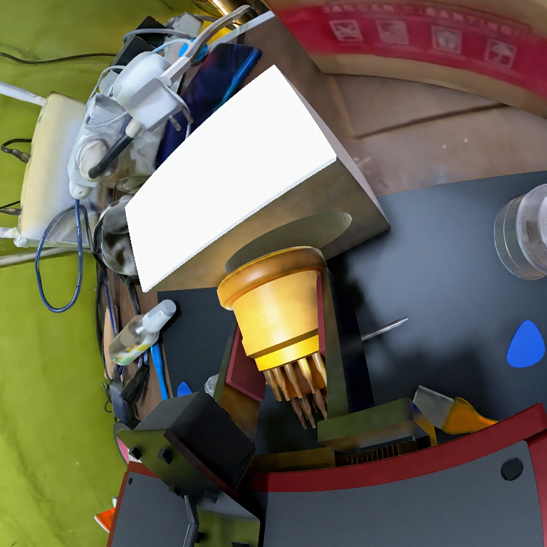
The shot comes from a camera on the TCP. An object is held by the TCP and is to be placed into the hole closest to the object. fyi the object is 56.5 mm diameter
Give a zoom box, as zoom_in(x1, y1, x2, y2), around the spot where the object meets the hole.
zoom_in(120, 110, 440, 430)
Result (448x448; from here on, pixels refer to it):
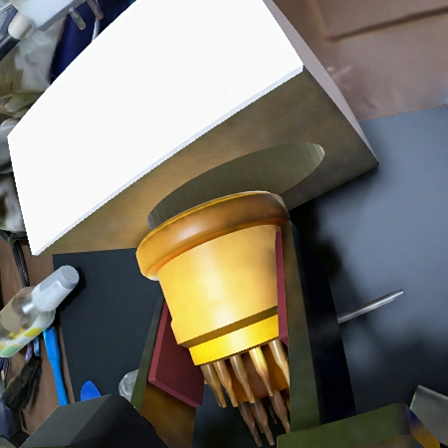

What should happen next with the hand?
Swing the object's rear end 4 degrees away from the camera, pivoting on its leading end. Move the object 13 mm right and 22 mm toward the camera. Then push it straight in.
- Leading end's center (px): [208, 226]
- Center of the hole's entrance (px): [237, 192]
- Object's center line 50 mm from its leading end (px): [260, 357]
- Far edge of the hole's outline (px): [241, 212]
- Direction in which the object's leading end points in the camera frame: [-0.35, -0.90, 0.26]
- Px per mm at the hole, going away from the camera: 0.9
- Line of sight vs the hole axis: 75 degrees
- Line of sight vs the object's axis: 74 degrees
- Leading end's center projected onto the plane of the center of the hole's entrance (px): [207, 222]
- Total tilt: 4 degrees
